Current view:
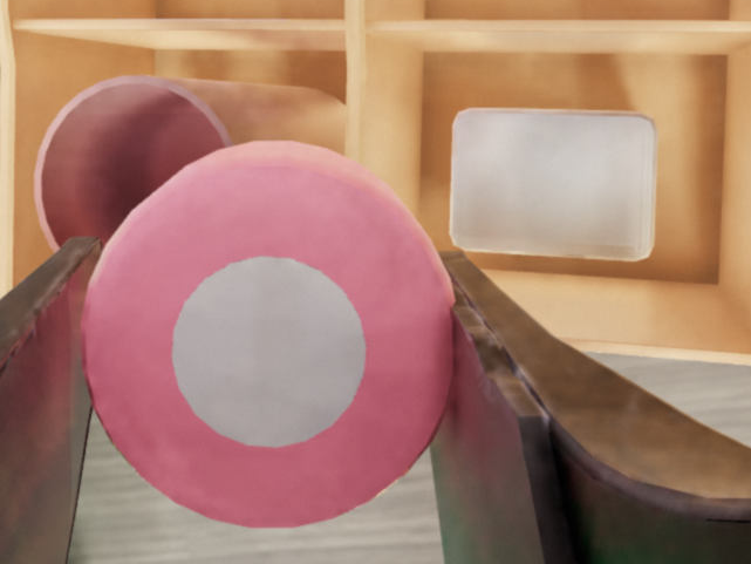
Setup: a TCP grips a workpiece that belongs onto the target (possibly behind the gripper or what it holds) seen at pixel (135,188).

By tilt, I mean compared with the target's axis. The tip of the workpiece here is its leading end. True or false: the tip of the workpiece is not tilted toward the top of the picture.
False
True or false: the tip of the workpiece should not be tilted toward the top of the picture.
True
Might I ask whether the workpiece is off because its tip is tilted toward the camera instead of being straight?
No
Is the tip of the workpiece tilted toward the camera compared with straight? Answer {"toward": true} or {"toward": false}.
{"toward": false}
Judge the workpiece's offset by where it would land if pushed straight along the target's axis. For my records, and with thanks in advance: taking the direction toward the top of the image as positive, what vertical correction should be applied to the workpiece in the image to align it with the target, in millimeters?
+24 mm
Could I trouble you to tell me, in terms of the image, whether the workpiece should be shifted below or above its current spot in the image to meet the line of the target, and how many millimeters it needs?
Above, 24 mm
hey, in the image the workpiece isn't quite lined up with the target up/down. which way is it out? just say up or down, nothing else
down
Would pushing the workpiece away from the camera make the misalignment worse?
No
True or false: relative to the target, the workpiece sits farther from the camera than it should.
False
